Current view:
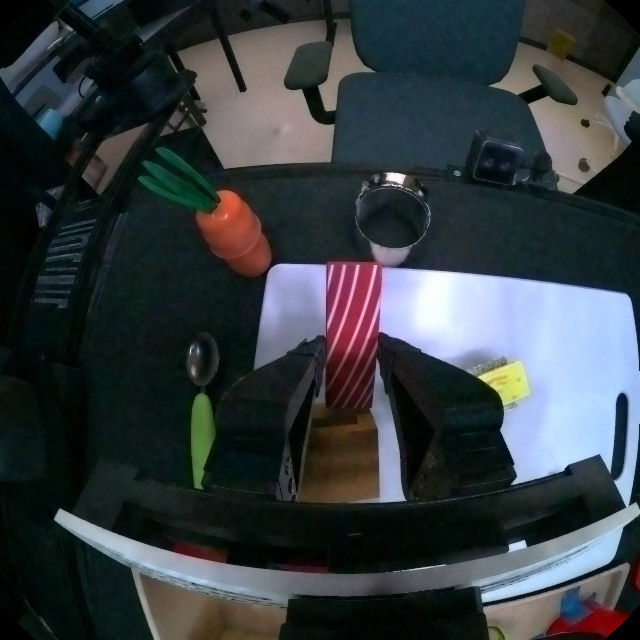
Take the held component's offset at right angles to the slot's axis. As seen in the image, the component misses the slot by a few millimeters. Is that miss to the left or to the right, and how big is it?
To the right, 9.6 mm
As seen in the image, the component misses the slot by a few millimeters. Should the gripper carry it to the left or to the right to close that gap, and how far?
To the left, 9.6 mm
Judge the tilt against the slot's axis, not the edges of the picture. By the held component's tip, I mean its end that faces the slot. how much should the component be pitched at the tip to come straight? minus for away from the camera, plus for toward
+13°
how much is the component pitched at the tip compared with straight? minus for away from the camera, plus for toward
-13°
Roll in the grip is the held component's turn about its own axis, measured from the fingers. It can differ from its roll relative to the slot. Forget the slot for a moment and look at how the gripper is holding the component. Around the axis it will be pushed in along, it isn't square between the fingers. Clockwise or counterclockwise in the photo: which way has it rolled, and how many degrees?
counterclockwise, 5 degrees
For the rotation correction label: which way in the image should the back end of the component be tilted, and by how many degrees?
Left, 6°
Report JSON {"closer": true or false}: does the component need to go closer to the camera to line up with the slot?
{"closer": true}
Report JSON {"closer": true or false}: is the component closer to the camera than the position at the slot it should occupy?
{"closer": false}
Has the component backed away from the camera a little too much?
Yes
